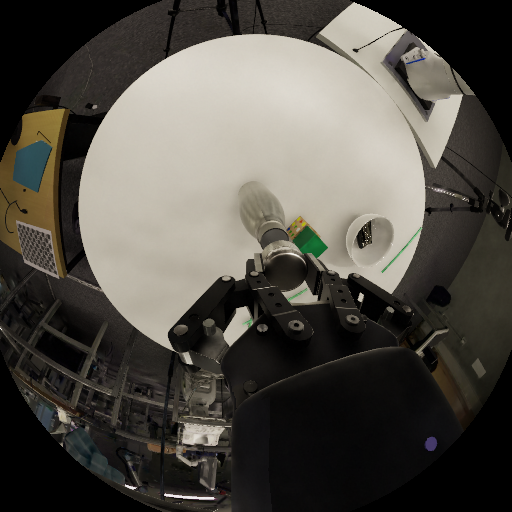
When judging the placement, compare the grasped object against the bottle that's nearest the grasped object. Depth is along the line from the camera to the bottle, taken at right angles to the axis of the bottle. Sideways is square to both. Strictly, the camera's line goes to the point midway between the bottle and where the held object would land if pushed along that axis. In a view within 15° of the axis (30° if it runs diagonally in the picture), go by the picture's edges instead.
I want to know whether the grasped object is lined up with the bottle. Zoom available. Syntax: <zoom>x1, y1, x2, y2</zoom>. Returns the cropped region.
<zoom>240, 200, 340, 300</zoom>
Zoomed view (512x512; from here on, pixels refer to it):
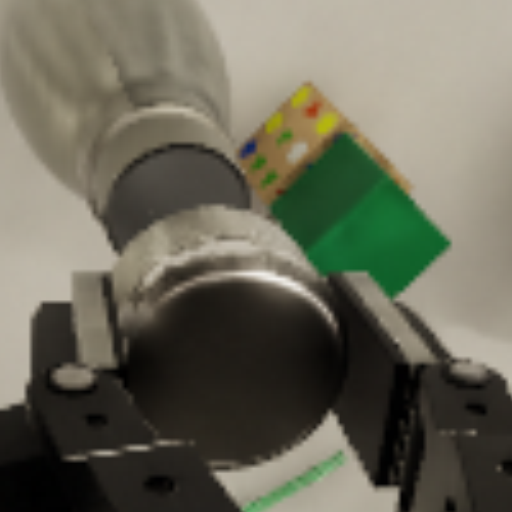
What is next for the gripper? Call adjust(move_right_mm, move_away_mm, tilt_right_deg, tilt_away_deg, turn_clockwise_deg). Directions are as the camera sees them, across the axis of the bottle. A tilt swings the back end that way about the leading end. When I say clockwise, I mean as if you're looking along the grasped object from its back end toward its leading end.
adjust(2.6, -0.3, 0, 9, 0)
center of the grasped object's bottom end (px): (207, 308)
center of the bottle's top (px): (178, 212)
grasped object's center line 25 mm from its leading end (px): (235, 370)
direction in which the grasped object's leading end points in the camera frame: [-0.06, -0.37, 0.93]
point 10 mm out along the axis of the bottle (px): (188, 234)
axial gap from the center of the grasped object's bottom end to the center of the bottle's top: 36.6 mm
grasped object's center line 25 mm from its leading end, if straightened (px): (242, 389)
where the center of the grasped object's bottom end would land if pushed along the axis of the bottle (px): (168, 219)
